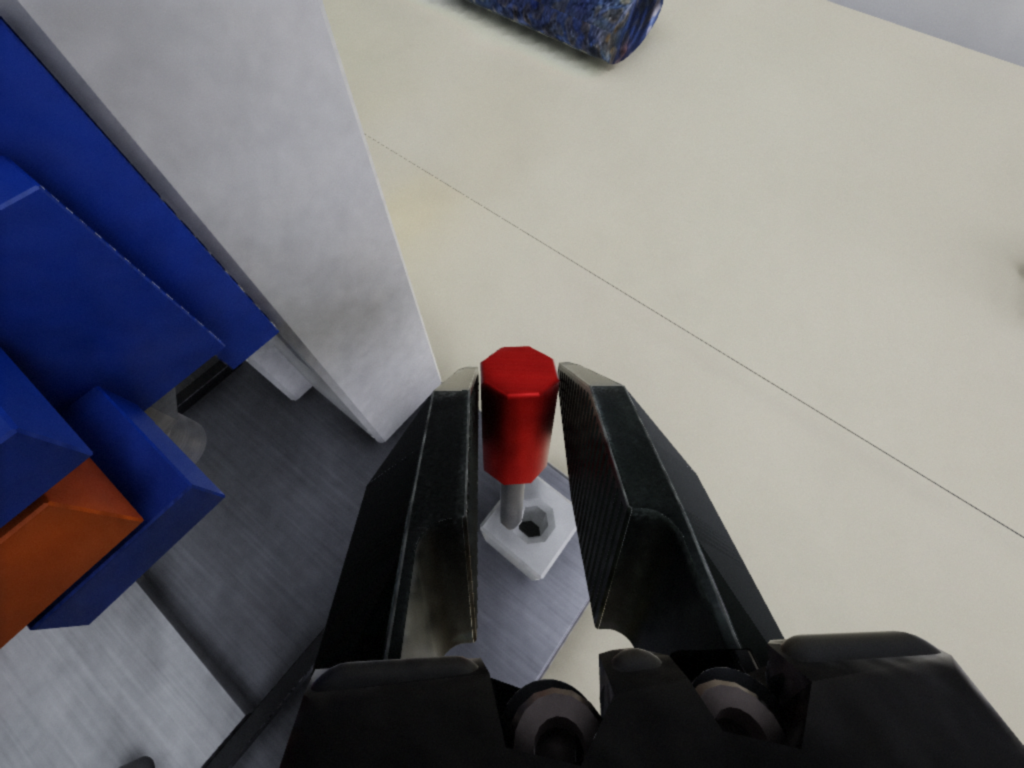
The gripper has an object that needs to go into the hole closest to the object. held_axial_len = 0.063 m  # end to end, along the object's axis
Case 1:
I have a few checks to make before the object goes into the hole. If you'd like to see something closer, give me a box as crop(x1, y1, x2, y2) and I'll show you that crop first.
crop(410, 470, 560, 620)
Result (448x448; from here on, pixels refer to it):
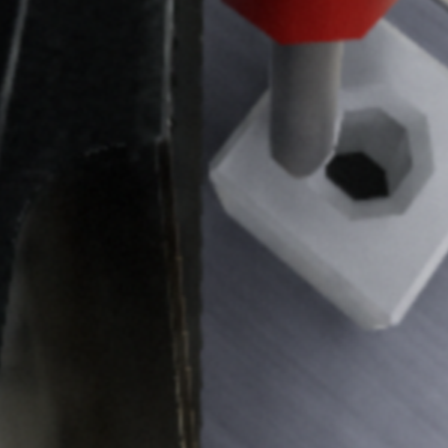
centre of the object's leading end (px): (299, 168)
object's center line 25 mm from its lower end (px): (307, 25)
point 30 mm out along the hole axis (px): (388, 98)
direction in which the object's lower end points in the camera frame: [-0.03, 0.72, 0.69]
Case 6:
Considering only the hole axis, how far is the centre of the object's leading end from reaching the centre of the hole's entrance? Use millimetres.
Hard to tell when looking along the axis: about 0 to 13 mm. A side view would settle it.
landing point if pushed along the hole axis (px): (298, 171)
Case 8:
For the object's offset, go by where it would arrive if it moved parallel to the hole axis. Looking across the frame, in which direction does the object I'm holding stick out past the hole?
To the left.
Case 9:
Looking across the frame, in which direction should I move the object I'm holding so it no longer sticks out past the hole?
To the right.
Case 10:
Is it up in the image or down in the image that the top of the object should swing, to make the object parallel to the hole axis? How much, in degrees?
down, 20.7 degrees
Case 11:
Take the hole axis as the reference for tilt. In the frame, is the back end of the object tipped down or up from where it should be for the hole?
up
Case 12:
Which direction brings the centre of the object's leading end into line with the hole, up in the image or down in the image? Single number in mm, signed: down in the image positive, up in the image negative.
-2.1
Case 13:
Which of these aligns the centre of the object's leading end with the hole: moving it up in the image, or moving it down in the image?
up
